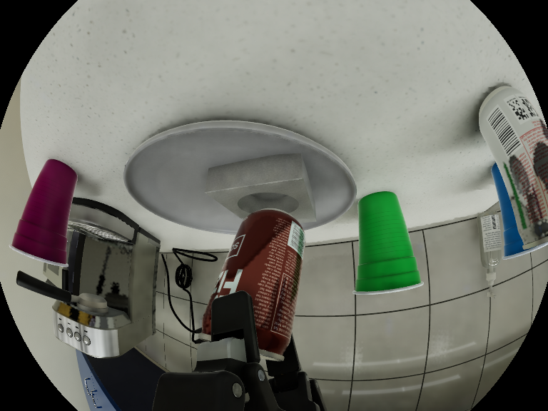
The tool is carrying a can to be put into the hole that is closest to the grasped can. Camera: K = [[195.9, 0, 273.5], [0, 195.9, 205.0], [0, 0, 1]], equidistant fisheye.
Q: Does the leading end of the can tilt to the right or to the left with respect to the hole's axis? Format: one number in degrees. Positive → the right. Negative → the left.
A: 12
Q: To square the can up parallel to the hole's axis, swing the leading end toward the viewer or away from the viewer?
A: Toward
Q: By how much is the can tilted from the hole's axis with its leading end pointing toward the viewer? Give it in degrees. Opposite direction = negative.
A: -26
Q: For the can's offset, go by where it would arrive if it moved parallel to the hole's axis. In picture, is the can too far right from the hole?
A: Yes
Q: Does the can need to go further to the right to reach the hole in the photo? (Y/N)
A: N
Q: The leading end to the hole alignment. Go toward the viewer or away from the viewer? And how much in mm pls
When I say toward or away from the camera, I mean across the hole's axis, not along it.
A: Unclear from this view: probably between 3.0 mm away and 14.0 mm away. A closer look or another angle would help.
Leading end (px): (274, 226)
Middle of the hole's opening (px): (268, 205)
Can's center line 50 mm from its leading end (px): (260, 277)
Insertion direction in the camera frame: [0.00, -0.93, 0.37]
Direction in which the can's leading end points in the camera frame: [0.20, -0.66, 0.73]
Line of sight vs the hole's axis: 68°
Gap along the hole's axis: 21.8 mm
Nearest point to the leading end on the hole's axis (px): (267, 228)
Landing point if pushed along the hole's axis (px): (274, 203)
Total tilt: 28°
